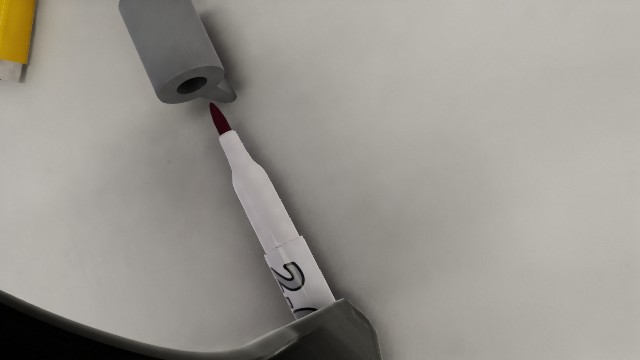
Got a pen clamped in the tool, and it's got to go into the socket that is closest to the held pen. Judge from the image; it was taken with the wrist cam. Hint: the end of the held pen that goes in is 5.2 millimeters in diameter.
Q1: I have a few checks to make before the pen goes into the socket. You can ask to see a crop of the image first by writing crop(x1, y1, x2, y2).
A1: crop(140, 60, 310, 230)
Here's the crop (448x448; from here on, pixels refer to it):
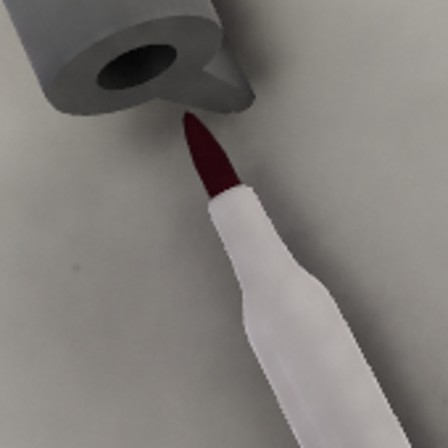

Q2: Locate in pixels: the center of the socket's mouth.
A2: [136, 67]

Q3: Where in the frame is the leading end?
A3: [185, 112]

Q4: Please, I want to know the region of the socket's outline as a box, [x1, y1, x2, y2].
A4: [96, 43, 176, 90]

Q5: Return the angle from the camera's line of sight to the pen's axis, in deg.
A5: 72.4°

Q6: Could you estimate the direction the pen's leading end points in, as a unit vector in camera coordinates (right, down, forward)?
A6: [-0.46, -0.88, 0.11]

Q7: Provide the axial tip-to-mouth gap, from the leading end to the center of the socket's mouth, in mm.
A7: 5.9 mm

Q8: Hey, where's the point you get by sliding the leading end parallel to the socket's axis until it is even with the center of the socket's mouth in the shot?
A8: [161, 59]

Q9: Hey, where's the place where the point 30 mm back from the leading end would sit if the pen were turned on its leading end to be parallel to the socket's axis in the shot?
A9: [315, 393]

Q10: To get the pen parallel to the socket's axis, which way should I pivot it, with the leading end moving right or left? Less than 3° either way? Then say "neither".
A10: neither

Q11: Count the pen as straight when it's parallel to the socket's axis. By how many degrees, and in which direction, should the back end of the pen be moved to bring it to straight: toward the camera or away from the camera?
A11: 4.0°, toward the camera

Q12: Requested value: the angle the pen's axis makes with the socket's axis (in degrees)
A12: 4.5°
